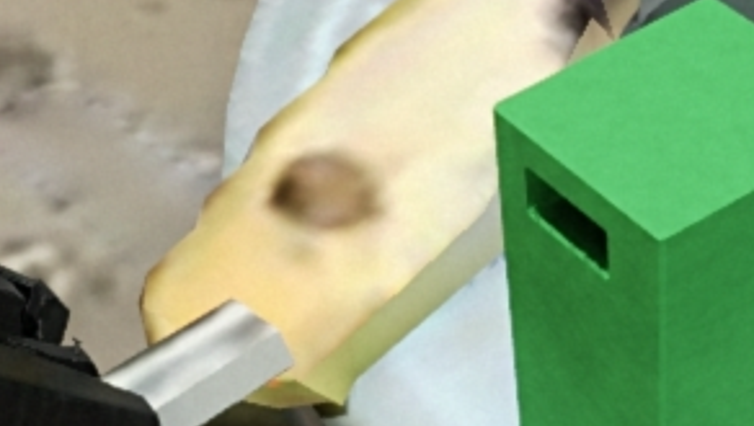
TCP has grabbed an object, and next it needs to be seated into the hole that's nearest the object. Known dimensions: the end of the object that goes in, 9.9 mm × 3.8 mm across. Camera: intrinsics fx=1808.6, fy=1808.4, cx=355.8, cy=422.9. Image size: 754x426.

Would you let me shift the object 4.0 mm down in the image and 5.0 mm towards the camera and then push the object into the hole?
No. That move goes the wrong way. Swing the object's rear end 4 degrees up in the image and 4 degrees towards the camera, pivoting on its leading end. Roll it 20 degrees clockwise, as seen from its rear end. Shift the object 4.0 mm down in the image and 5.0 mm away from the camera. Then slide it straight in.

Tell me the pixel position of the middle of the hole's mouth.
[566, 222]

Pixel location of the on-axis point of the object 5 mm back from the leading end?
[211, 362]

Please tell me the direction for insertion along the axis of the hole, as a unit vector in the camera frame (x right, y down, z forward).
[0.84, -0.46, 0.29]

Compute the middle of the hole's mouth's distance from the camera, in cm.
16.1 cm

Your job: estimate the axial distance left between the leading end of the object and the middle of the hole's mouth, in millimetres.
30.3 mm

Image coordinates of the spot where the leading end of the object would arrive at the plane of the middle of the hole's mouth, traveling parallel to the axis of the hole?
[567, 169]
